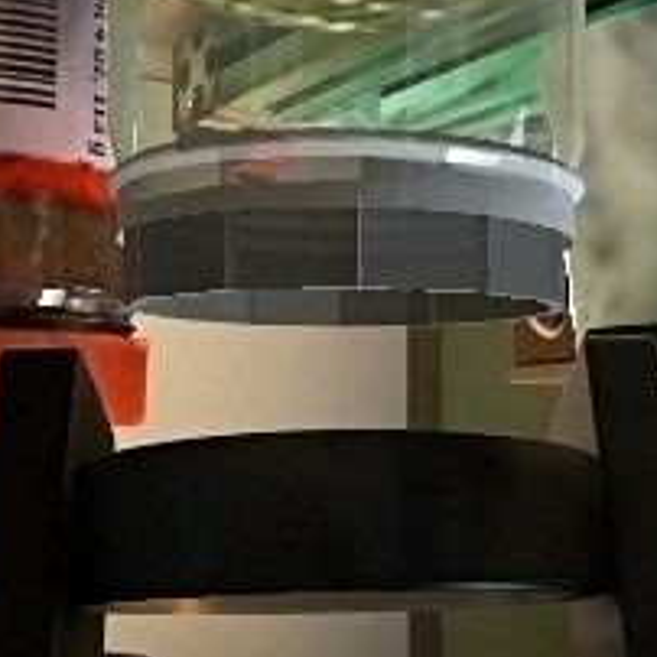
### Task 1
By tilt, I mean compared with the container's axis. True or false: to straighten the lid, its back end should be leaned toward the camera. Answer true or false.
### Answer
false
